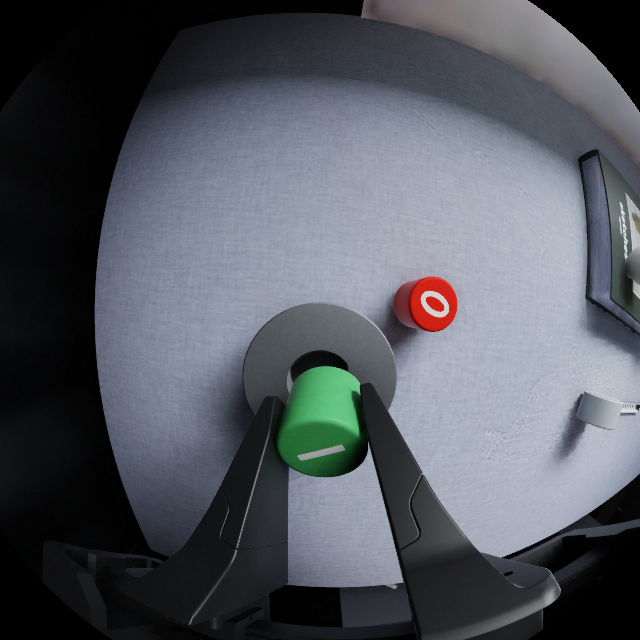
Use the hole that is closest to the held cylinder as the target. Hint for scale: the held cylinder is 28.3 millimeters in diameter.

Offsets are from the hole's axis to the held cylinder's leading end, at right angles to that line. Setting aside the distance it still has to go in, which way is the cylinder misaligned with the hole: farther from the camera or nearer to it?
Farther
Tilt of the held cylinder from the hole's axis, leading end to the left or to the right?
Right
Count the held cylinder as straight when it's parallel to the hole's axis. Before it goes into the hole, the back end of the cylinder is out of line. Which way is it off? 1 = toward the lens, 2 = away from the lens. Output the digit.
2
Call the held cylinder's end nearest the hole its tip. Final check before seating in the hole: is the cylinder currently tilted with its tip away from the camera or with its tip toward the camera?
It is tilted with its tip 17° toward the camera.
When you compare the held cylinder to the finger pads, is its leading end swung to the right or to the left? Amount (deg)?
Right, 1°
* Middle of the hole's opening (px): (320, 382)
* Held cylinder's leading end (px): (327, 396)
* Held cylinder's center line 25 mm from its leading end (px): (321, 443)
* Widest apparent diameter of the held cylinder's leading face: 73 px
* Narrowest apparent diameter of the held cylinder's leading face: 58 px
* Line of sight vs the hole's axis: 17°
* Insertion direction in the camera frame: [-0.02, -0.06, 1.00]
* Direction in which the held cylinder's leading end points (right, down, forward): [0.09, -0.35, 0.93]
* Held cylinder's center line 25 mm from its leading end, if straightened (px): (330, 424)
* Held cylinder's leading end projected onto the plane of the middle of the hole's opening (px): (325, 384)
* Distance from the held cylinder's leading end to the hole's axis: 2.7 mm
